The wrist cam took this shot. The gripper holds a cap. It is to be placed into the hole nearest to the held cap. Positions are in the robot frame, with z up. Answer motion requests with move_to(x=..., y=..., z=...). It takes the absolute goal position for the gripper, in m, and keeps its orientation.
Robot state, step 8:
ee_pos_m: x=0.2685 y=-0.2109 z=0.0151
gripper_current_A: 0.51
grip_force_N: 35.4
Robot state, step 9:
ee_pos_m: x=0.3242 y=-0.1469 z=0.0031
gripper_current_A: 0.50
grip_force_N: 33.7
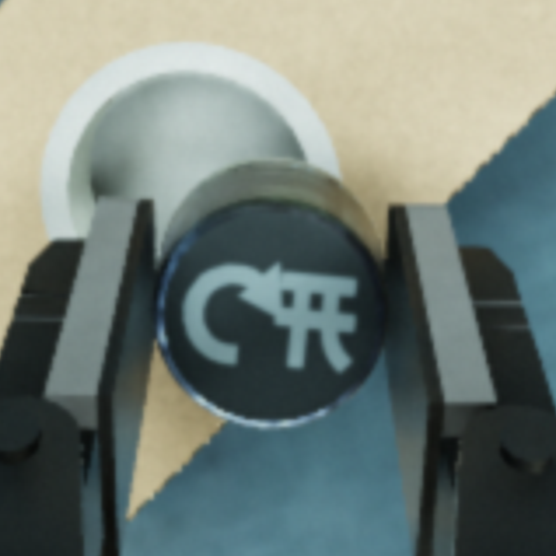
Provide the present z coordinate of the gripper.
0.0031
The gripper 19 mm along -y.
move_to(x=0.3242, y=-0.1659, z=0.0031)
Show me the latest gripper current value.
0.50 A
